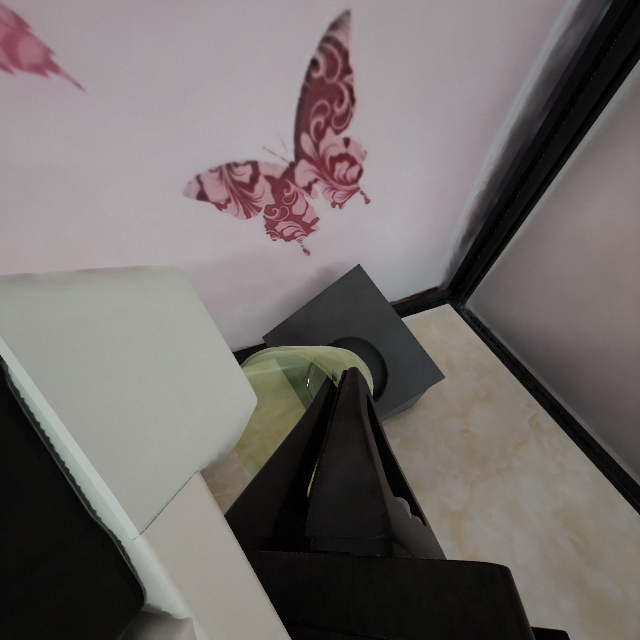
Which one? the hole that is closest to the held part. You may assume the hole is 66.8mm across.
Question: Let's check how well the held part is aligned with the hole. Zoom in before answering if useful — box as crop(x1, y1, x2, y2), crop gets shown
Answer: crop(210, 300, 410, 500)
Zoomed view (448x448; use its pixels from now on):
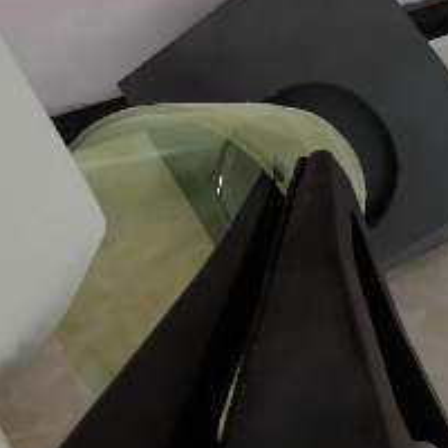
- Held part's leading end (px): [288, 184]
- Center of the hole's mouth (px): [312, 164]
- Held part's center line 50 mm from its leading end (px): [232, 224]
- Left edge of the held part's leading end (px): [218, 178]
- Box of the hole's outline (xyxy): [233, 81, 398, 247]

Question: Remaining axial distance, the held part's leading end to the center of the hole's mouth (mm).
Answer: Can't tell exactly when looking along the axis: roughly 0 to 20 mm. A look from the side would help.
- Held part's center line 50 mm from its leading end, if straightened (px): [257, 216]
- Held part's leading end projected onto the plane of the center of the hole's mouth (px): [292, 181]

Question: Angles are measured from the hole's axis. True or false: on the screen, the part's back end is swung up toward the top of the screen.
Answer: False

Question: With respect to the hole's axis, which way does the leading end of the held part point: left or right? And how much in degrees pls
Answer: Right, 9 deg

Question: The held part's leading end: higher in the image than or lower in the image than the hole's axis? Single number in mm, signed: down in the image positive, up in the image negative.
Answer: 7.2

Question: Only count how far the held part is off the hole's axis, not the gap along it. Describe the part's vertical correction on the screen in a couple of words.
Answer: Move it up
